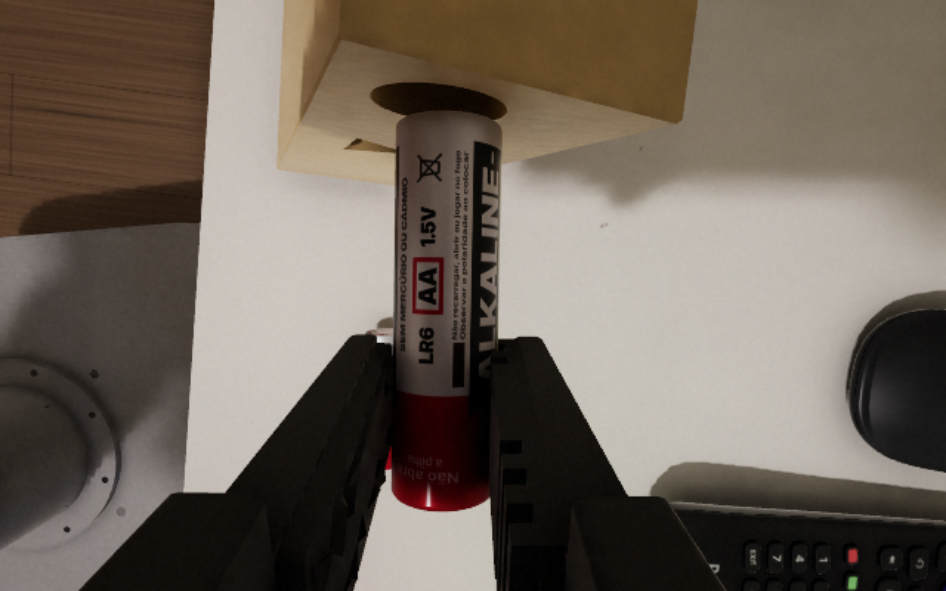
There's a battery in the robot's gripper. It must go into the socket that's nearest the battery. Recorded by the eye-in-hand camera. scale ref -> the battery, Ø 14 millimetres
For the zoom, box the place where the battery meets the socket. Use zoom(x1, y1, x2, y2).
zoom(230, 51, 770, 591)
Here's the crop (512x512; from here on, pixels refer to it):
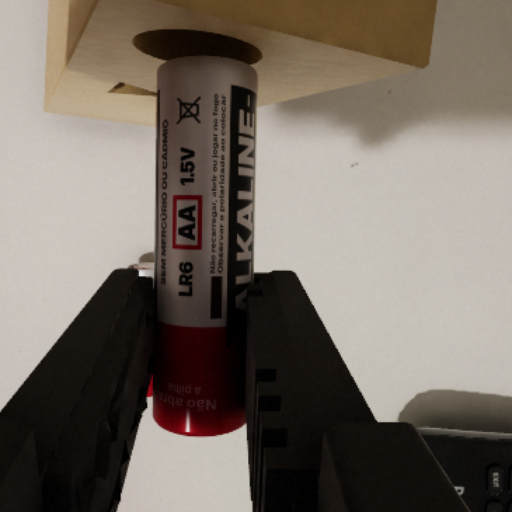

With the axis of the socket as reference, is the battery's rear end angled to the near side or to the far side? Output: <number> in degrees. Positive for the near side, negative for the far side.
5

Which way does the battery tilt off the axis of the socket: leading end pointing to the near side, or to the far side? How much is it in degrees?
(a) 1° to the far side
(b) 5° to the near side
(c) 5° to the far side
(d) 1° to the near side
c

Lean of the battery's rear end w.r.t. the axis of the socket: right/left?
Right

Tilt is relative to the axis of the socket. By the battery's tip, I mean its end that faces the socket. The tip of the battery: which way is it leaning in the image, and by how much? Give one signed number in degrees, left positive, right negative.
4°
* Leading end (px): (207, 69)
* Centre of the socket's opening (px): (198, 51)
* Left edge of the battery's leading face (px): (156, 67)
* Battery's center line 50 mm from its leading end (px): (201, 422)
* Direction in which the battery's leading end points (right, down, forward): [0.02, -1.00, -0.03]
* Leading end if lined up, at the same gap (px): (196, 68)
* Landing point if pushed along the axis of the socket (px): (209, 51)
